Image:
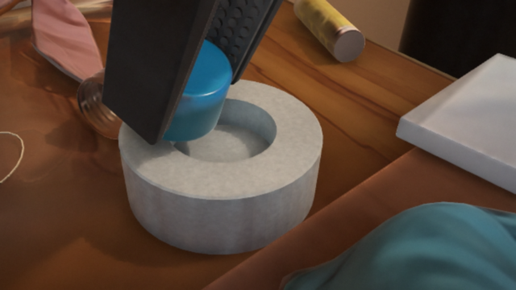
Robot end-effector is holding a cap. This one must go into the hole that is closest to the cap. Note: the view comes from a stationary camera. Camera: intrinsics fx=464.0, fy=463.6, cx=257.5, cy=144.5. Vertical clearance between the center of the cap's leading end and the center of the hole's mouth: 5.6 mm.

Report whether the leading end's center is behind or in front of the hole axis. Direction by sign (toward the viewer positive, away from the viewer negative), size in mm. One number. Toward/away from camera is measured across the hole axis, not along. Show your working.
Leading end at (172, 106), hole at (222, 127)
Gap along the axis ≈ 5.6 mm
Pushed straight in, it lands at (174, 119)
Its miss has a component of 9.5 px away from the viewer
Scale that way ≈ 1.65 px/mm
Offset = 9.5 / 1.65 = 5.8 mm
So: -5.8

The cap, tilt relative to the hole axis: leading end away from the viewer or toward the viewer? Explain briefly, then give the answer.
If it were straight, the cap would be seen about 57° from end-on
It's seen about 45° from end-on
Its tail end leans 57 - 45 = 12° toward the viewer, so its leading end points away from the viewer
So: away

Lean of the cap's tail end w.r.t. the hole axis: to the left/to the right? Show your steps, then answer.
Leading end at (172, 106)
10 mm back along its center line: (177, 85)
If it were straight, that would be at (170, 80)
The difference has a component of 7.0 px to the right
At about 3.08 px/mm, that's 7.0 / 3.08 = 2.3 mm
Its tail end leans asin(2.3 / 10) = 13° that way, so its leading end points to the left
So: right
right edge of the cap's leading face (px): (218, 112)
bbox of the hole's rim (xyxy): [166, 98, 276, 162]
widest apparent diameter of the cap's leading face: 96 px
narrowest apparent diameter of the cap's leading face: 66 px
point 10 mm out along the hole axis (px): (222, 103)
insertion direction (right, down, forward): [-0.04, 0.79, 0.61]
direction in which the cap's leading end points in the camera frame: [-0.29, 0.63, 0.72]
